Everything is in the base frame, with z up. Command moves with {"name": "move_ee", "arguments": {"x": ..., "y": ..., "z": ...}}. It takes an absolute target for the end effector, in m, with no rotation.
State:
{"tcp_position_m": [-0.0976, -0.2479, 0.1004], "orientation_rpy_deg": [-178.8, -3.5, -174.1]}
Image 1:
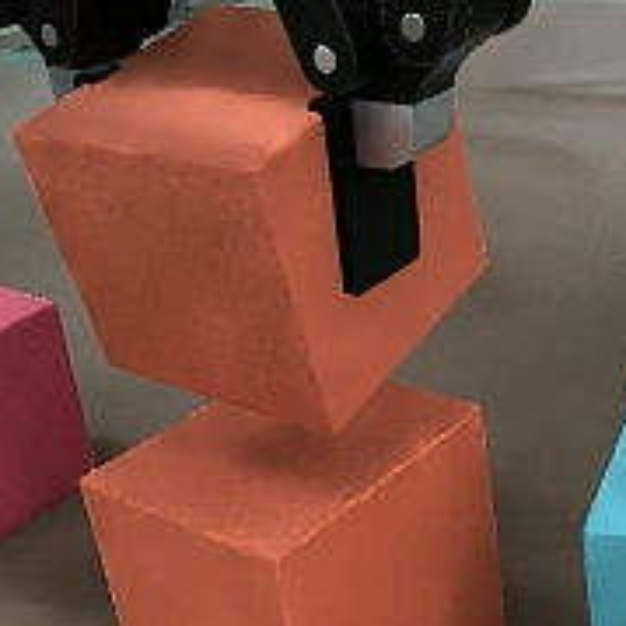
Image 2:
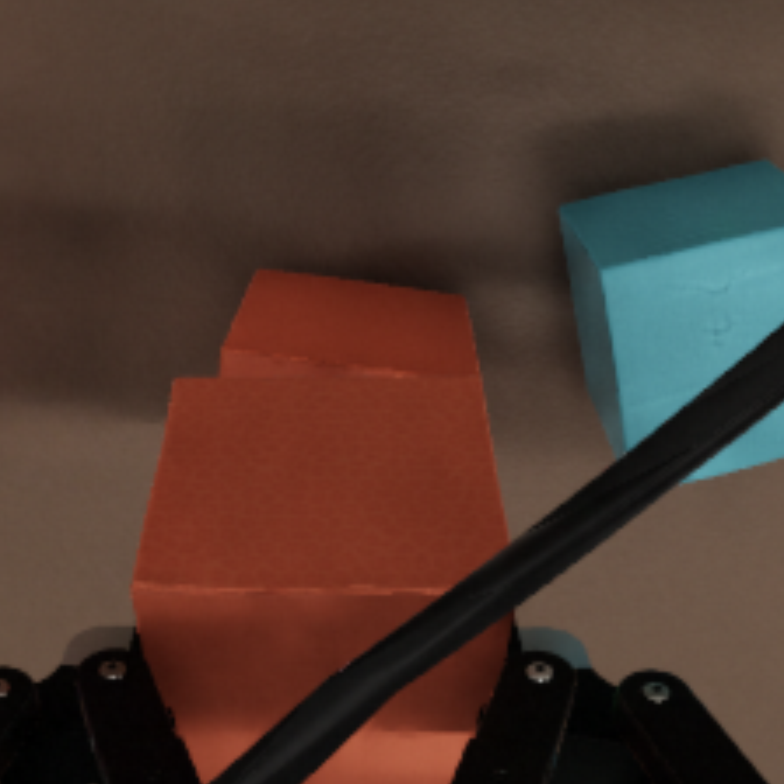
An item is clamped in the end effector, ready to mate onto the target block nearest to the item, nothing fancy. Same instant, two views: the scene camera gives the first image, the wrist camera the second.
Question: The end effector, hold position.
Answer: {"name": "move_ee", "arguments": {"x": -0.0976, "y": -0.2479, "z": 0.1004}}
